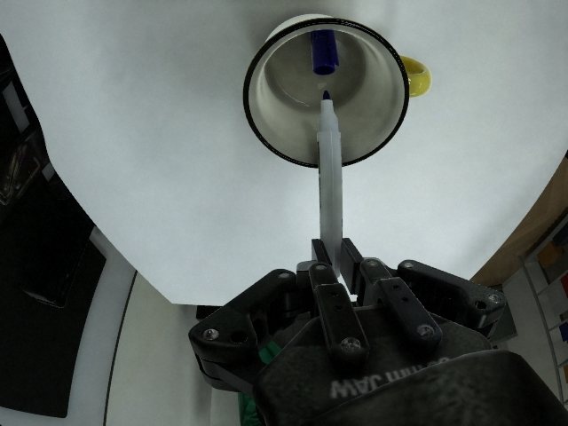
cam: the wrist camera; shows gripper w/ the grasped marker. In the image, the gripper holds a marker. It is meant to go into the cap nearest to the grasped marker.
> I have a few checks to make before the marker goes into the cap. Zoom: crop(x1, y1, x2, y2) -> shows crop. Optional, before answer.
crop(270, 0, 390, 120)
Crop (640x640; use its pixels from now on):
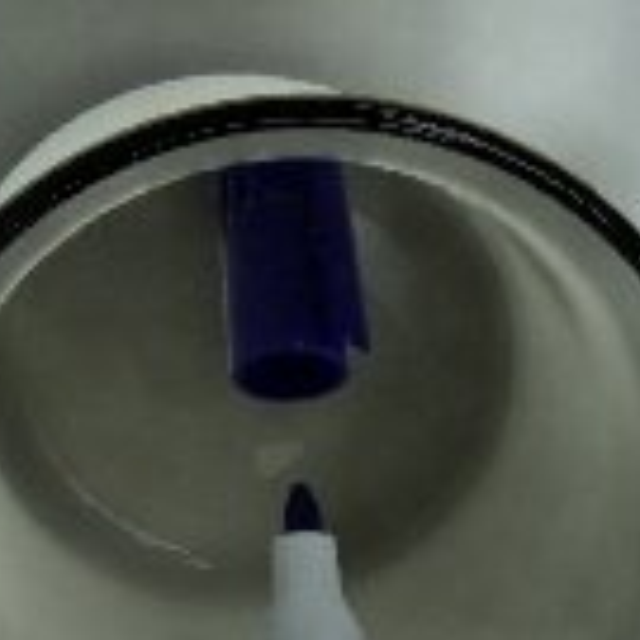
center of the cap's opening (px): [290, 376]
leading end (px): [300, 482]
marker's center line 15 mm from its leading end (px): [307, 600]
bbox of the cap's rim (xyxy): [239, 351, 340, 399]
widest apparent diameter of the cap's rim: 102 px
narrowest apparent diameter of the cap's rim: 48 px
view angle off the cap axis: 60°
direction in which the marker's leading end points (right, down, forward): [-0.04, -0.99, -0.15]
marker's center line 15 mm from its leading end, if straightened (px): [308, 595]
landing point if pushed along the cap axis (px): [287, 346]

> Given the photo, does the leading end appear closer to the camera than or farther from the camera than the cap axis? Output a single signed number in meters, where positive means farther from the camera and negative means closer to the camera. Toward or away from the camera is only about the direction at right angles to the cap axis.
-0.0078

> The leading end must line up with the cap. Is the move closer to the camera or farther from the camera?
farther

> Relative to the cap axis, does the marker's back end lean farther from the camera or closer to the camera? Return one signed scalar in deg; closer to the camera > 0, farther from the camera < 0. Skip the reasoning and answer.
-7

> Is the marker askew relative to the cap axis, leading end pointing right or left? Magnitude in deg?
right, 1°
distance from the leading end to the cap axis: 0.0078 m
